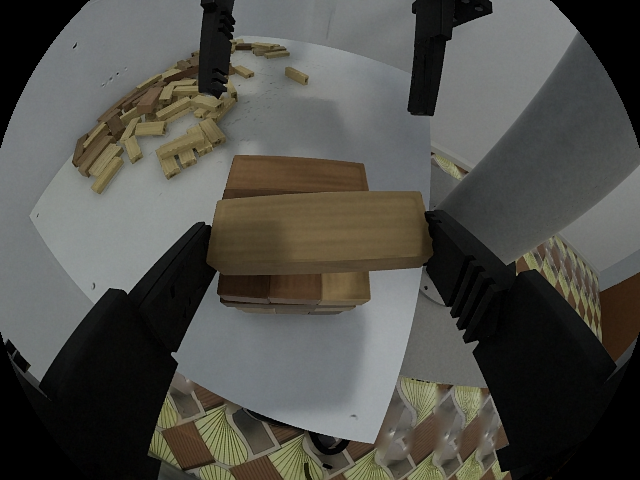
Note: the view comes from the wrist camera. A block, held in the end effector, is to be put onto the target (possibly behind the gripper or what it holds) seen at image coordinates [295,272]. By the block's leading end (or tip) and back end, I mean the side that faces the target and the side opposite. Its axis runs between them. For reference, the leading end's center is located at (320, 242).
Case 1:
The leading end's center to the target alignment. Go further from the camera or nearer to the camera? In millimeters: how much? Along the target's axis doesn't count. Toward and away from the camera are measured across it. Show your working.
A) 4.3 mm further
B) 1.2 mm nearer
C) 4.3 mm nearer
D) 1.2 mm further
Leading end at (320, 242), target at (295, 272)
Gap along the axis ≈ 24.8 mm
Pushed straight on, it lands at (311, 266)
Its miss has a component of 9.5 px further from the camera
Scale that way ≈ 2.21 px/mm
Offset = 9.5 / 2.21 = 4.3 mm
Answer: C
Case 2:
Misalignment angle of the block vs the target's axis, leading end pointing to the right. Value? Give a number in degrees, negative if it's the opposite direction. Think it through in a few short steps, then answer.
Leading end at (320, 242)
10 mm back along its center line: (319, 228)
If it were straight, that would be at (325, 227)
The difference has a component of 5.8 px to the left
At about 3.42 px/mm, that's 5.8 / 3.42 = 1.7 mm
Its back end leans asin(1.7 / 10) = 10° that way, so its leading end points to the right
Answer: +10
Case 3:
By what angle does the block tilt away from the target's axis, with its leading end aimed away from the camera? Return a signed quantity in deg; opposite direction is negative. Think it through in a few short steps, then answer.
If it were straight, the block would be seen about 27° from end-on
It's seen about 24° from end-on
Its back end leans 27 - 24 = 3° nearer to the camera, so its leading end points further from the camera
Answer: +3
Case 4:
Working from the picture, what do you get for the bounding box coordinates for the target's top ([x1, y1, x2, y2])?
[267, 246, 322, 299]
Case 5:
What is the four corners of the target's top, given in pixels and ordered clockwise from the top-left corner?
(271, 246), (321, 248), (322, 299), (267, 297)
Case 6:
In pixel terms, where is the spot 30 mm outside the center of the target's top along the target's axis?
(300, 241)
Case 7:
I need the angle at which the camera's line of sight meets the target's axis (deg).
18
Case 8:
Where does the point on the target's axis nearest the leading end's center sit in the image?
(299, 248)
